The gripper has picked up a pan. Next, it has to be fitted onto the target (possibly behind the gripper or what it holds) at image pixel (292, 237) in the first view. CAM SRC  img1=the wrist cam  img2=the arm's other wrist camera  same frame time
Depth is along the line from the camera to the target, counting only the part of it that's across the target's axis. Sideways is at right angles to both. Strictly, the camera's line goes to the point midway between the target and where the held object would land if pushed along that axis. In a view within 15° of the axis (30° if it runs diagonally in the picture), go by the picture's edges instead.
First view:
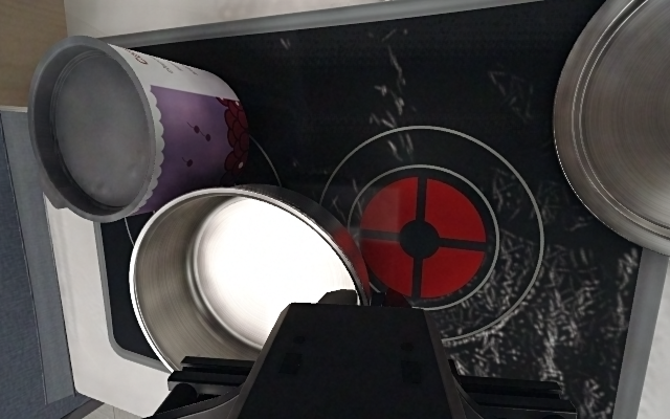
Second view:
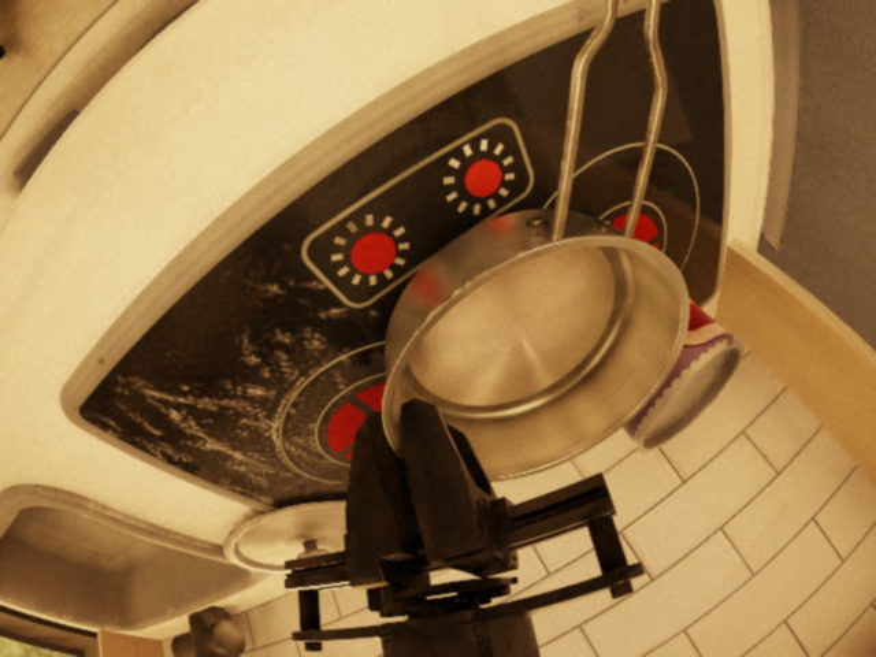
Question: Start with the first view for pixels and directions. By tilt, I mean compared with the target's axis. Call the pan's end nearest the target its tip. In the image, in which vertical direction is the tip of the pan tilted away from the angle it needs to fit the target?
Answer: Up

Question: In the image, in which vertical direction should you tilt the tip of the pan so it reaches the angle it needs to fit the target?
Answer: Down

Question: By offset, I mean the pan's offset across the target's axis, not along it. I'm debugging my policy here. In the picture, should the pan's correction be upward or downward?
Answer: Upward

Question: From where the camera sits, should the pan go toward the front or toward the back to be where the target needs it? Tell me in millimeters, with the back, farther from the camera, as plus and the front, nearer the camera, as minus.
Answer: -13 mm

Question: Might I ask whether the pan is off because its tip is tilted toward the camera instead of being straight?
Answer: No
